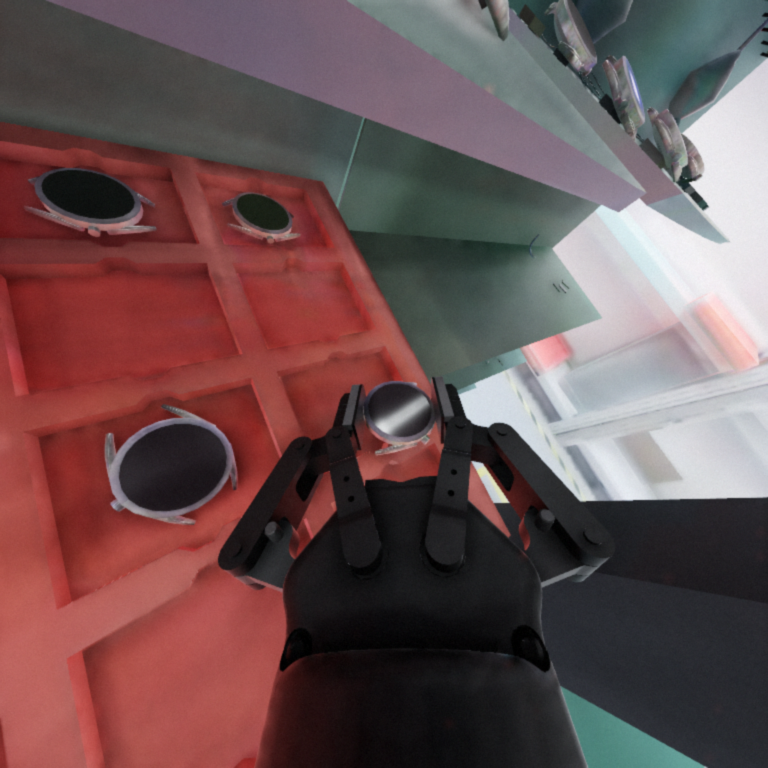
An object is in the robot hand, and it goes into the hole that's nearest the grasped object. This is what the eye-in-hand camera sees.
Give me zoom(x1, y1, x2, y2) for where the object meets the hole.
zoom(210, 260, 520, 570)
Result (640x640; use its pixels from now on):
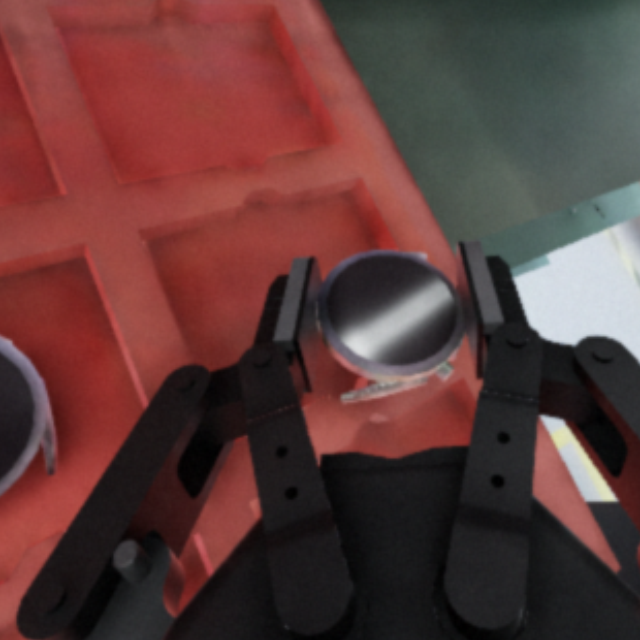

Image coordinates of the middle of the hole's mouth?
[305, 288]

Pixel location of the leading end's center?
[387, 323]

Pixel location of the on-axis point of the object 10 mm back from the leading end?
[391, 306]

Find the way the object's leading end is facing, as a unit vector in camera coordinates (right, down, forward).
[-0.10, 0.62, 0.78]

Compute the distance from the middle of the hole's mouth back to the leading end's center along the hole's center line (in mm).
21.6 mm

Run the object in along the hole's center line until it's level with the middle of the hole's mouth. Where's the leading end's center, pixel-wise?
[357, 341]

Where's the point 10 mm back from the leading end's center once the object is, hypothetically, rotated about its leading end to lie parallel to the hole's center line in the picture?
[402, 314]

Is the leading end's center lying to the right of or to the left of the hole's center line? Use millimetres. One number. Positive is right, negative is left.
20.4

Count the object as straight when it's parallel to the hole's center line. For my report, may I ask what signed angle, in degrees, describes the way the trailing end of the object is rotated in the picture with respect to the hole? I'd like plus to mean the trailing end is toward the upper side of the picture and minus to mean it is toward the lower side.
+13°

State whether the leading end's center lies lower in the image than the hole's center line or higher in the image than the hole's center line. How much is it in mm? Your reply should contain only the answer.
Lower, 16.4 mm

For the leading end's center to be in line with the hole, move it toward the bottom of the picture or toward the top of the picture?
Up

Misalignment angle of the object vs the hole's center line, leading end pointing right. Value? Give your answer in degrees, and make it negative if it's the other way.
20
